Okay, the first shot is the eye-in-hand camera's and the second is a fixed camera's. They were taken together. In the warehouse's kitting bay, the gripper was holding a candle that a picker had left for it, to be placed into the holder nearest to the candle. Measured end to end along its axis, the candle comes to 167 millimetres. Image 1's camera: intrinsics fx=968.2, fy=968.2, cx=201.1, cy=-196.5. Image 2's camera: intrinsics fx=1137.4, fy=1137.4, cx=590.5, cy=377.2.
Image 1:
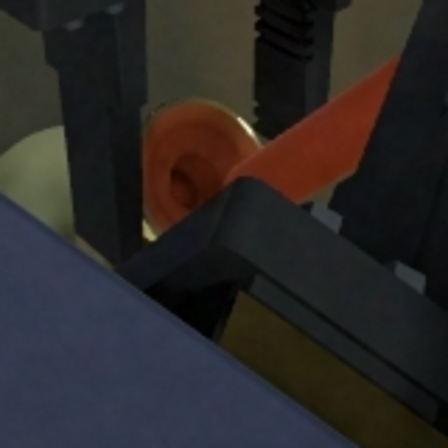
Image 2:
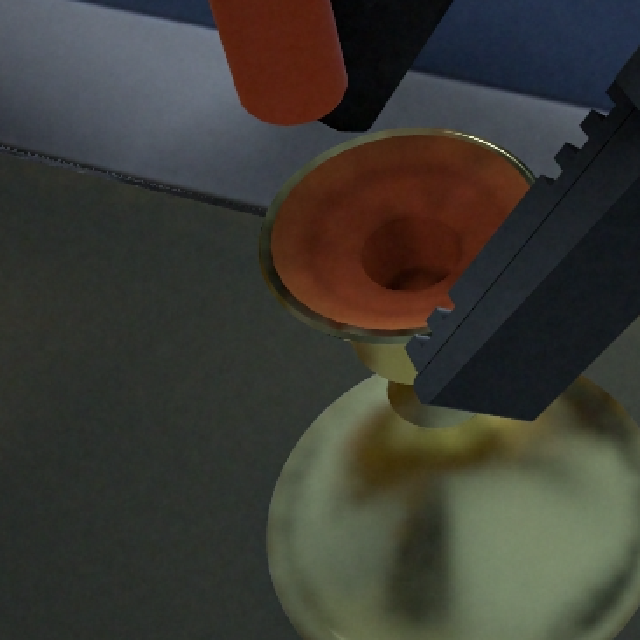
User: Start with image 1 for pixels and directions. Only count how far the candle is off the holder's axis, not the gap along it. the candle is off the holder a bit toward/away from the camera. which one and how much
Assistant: toward, 5 mm

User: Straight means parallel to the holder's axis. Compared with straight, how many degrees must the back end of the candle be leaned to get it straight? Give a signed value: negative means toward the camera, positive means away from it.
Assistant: +2°

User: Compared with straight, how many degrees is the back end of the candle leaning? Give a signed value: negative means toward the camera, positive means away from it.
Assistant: -2°

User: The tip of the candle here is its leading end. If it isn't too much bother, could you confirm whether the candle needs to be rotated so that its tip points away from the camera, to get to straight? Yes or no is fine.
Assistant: No

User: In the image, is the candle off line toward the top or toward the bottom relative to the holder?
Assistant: Toward the bottom

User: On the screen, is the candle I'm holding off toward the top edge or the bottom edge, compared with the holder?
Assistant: bottom
